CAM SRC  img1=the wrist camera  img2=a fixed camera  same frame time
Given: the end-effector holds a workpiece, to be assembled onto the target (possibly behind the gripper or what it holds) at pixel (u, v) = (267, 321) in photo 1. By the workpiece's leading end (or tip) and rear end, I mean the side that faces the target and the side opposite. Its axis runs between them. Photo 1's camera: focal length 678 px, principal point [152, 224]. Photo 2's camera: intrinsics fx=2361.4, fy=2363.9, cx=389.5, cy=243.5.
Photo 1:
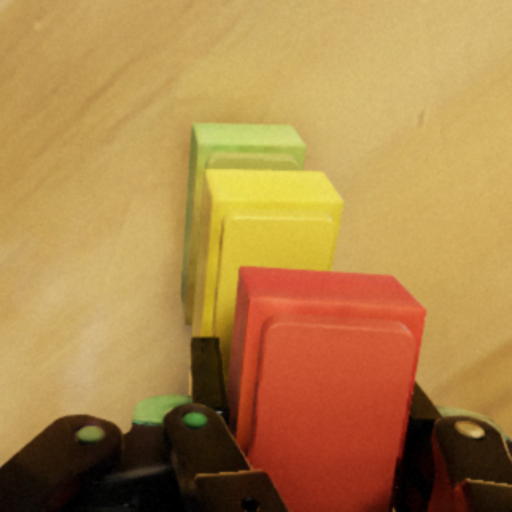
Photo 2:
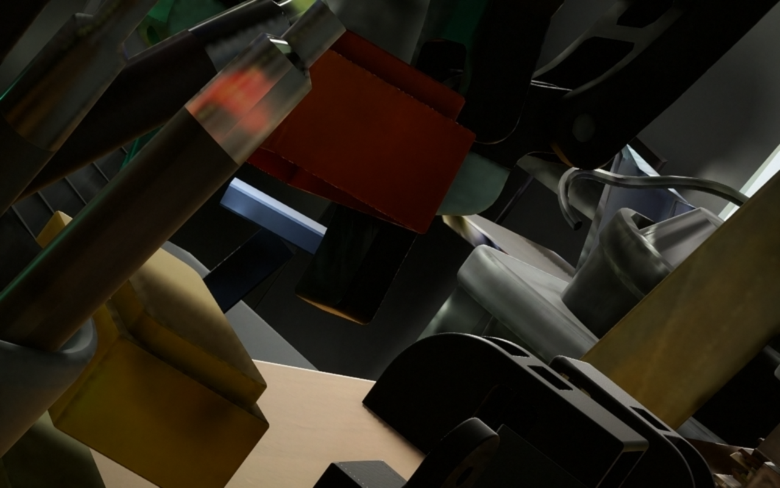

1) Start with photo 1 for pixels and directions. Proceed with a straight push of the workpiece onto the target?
No. Swing the workpiece's rear end 13 degrees to the far side, pivoting on its leading end. Move the workpiece 0.8 mm left and 3.1 mm to the near side. Then guide it straight on.
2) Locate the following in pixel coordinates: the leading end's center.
[299, 408]
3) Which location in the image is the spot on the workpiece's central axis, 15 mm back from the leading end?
[312, 447]
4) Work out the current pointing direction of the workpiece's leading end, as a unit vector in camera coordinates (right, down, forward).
[0.03, -0.25, 0.97]
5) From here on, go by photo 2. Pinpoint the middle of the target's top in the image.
[174, 290]
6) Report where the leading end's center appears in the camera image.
[281, 169]
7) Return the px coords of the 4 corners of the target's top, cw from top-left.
[83, 198], [198, 270], [273, 392], [145, 314]
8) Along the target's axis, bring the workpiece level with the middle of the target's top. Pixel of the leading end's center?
[185, 301]
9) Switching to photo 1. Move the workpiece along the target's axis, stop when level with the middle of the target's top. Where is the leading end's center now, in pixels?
[273, 329]
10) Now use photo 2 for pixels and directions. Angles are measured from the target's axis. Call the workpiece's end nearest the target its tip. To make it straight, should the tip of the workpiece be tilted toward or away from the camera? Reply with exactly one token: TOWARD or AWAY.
AWAY
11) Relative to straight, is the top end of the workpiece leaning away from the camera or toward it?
It leans 10 degrees away from the camera.
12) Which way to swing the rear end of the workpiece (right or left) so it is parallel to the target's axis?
right
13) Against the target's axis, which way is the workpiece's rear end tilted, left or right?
left
